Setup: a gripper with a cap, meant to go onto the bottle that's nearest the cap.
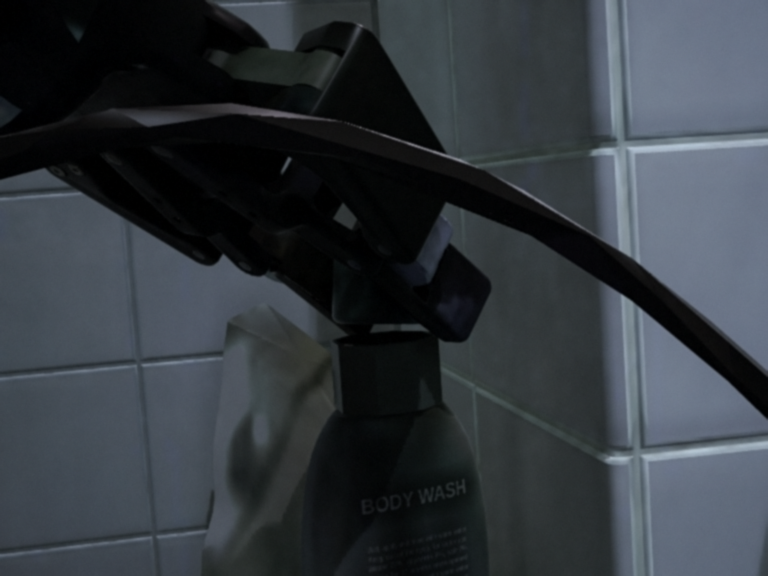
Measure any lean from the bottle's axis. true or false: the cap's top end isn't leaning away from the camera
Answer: false

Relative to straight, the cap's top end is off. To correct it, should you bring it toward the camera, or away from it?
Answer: toward

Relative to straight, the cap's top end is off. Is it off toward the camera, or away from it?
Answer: away

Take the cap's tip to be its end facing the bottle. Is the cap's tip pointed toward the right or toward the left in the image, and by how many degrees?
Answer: Toward the left, 5°

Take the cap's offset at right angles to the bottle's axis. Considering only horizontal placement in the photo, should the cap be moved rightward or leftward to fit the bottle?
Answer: It should be moved leftward.
